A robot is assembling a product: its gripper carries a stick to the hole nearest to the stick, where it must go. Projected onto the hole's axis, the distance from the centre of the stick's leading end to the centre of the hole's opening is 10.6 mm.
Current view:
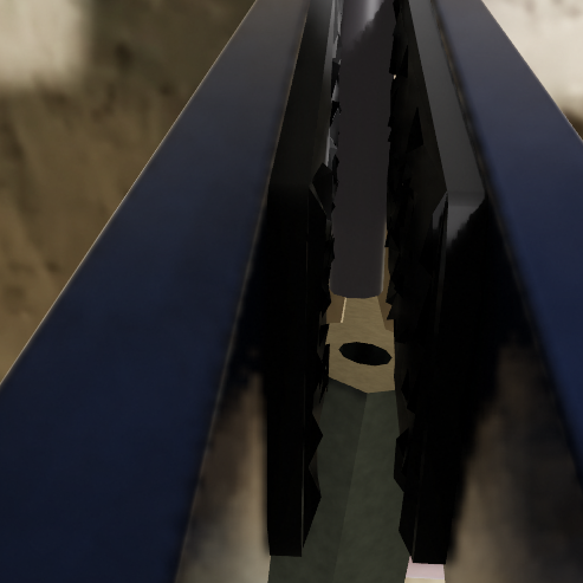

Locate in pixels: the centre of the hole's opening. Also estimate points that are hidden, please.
(365, 353)

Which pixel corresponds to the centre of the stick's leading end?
(356, 289)

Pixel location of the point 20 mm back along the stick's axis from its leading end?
(363, 109)

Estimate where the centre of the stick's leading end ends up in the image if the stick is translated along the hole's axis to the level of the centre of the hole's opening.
(340, 377)

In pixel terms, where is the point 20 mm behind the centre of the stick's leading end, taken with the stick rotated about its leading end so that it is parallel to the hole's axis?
(387, 111)

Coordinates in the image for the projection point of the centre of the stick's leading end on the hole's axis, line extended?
(380, 271)

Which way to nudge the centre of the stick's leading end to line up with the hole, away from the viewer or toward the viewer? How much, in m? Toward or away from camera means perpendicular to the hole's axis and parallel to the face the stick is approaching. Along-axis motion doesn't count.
0.0078 m away

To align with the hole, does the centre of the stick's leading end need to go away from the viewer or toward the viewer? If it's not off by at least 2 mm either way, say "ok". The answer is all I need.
away

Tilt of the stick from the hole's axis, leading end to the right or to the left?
right

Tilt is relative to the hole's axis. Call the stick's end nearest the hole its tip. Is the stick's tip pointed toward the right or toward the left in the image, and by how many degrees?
Toward the right, 7°
